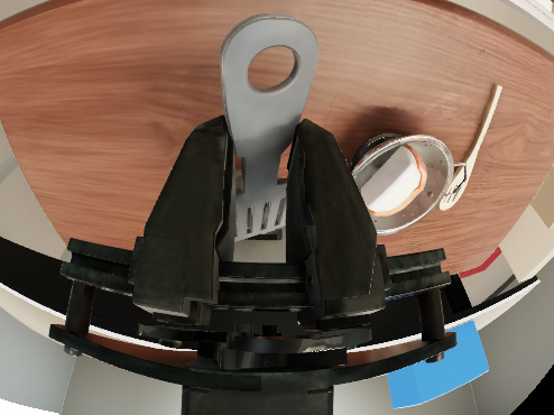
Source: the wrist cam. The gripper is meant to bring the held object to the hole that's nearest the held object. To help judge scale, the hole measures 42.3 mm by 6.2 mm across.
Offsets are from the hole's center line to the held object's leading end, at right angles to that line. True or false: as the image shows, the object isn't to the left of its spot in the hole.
True
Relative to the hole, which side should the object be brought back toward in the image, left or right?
Left
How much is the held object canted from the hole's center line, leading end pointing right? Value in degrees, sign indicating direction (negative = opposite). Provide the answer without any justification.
-2.4
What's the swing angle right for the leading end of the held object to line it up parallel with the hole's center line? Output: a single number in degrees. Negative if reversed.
2.4
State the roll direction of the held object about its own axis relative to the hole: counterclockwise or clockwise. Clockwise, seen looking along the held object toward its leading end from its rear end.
Counterclockwise
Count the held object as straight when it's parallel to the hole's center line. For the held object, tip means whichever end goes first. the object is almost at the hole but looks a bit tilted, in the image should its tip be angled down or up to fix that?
its tip should be angled up.
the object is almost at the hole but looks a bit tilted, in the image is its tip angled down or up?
its tip is angled down.
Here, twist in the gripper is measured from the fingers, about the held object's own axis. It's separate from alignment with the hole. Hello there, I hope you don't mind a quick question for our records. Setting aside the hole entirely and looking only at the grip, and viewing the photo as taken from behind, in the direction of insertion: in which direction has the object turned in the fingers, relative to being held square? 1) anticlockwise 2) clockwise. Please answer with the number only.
1
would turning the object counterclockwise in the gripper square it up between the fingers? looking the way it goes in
no
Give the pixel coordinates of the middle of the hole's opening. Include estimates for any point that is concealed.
(240,233)
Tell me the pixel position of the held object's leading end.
(254,233)
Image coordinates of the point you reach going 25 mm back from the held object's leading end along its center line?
(257,208)
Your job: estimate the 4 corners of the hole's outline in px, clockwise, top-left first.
(200,225), (282,228), (282,240), (199,236)
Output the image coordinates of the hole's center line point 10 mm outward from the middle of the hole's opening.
(239,231)
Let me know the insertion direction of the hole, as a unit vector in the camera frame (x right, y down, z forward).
[0.01, 0.42, 0.91]
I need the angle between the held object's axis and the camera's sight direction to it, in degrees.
24.8
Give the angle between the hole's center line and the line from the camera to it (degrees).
6.5
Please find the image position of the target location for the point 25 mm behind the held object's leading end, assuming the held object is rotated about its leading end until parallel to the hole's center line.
(254,227)
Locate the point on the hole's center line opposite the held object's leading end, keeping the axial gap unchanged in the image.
(240,232)
